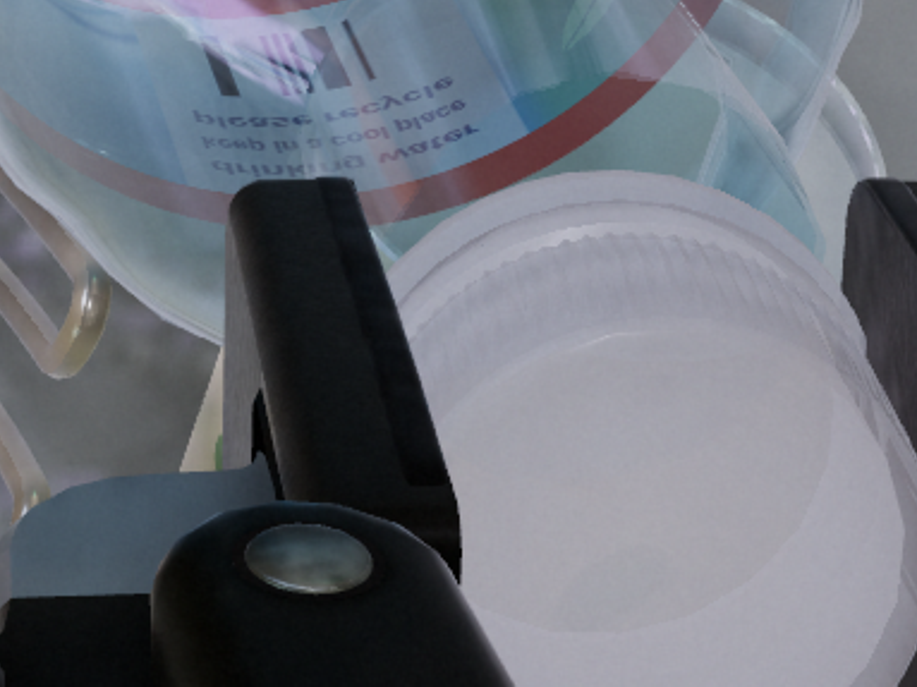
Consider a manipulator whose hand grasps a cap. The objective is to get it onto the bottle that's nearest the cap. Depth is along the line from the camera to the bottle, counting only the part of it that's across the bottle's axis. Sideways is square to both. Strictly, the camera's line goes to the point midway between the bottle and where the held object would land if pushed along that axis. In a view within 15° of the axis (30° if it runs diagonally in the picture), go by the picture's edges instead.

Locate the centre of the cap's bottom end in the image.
(600, 425)

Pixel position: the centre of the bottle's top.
(596, 285)

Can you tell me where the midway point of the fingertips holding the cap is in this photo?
(590, 348)

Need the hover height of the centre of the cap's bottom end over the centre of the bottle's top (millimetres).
3.3 mm

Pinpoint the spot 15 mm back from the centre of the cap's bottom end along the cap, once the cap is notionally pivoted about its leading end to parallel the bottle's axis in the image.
(696, 607)

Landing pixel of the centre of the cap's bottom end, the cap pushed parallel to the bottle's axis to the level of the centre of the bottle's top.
(582, 389)

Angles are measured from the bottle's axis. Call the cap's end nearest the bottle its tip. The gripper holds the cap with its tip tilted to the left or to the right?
The tip is tilted to the right.

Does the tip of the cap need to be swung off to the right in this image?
No.

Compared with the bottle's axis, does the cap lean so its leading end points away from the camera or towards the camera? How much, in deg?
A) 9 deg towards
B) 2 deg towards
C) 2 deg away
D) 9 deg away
D

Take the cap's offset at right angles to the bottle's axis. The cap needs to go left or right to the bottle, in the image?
Right

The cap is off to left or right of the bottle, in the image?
Left

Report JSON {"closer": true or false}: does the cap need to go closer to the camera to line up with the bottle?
{"closer": true}
